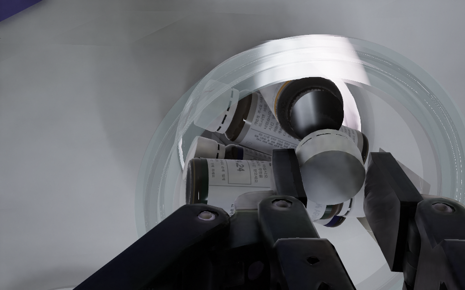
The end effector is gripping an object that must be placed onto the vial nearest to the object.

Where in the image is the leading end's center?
(325, 155)

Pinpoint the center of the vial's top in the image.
(317, 117)

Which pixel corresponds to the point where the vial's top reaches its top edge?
(318, 90)

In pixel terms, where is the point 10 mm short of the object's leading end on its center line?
(329, 172)

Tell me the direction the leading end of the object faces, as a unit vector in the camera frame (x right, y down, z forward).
[0.02, -0.52, 0.85]

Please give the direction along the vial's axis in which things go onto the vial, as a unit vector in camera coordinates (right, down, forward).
[-0.10, -0.35, 0.93]

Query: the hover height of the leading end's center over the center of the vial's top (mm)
5.1

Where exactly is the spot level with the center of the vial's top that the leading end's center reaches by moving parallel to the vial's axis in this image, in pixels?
(321, 149)

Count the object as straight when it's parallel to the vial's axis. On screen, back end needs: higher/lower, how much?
Higher, 11°

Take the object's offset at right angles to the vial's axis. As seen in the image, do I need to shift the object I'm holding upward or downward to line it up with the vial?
upward

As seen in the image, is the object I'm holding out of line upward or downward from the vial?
downward

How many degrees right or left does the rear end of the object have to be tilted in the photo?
7° right.
